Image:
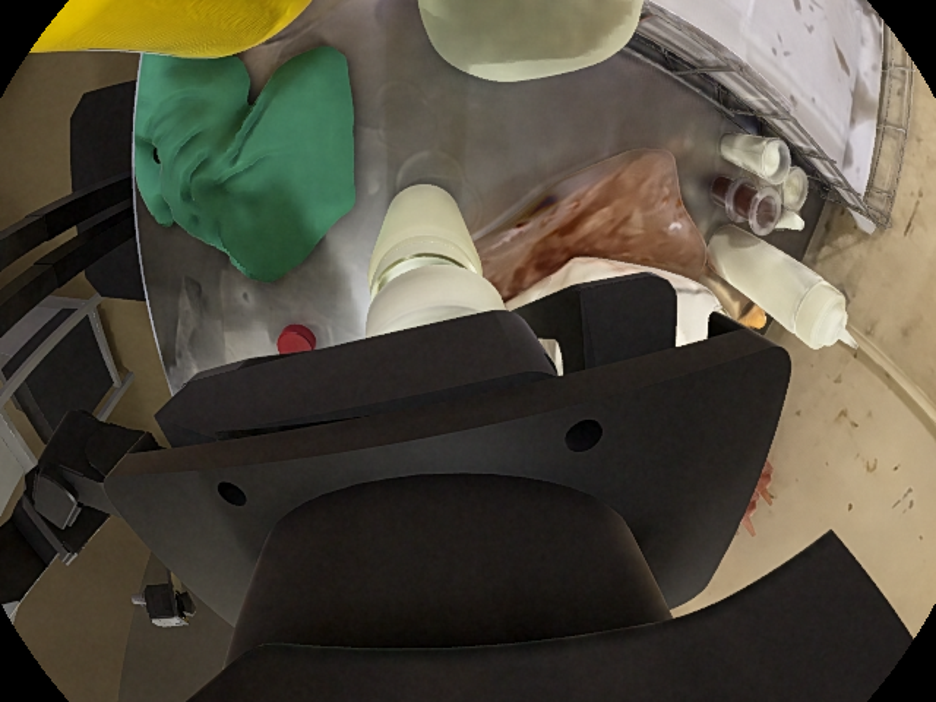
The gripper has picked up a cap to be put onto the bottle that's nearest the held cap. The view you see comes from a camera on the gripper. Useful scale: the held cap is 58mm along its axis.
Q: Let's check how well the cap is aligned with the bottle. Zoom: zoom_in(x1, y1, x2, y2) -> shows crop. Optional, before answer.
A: zoom_in(330, 220, 540, 430)
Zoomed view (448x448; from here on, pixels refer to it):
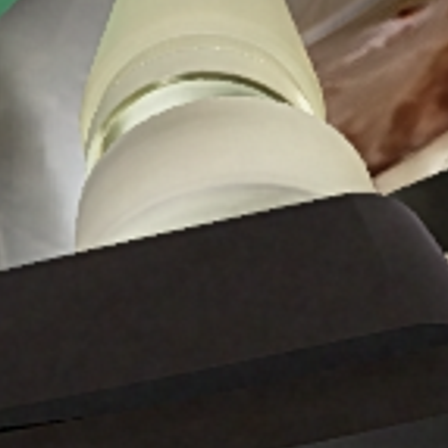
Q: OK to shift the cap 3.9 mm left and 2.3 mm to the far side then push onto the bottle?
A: No. Swing the cap's rear end 7° to the near side, pivoting on its leading end. Then make that move, and slide it straight on.
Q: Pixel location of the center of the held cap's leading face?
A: (227, 226)
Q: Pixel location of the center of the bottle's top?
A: (204, 184)
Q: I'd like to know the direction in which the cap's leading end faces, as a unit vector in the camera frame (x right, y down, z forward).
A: [-0.14, -0.67, 0.73]
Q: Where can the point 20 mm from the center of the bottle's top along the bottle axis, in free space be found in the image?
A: (206, 236)
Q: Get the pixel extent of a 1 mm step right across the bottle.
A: 4.9
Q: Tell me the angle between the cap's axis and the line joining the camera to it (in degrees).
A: 39
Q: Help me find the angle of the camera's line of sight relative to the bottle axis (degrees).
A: 28
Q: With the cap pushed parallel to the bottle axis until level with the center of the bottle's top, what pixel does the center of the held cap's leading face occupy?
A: (222, 173)
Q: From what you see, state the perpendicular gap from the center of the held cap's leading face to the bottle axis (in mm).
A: 4.5
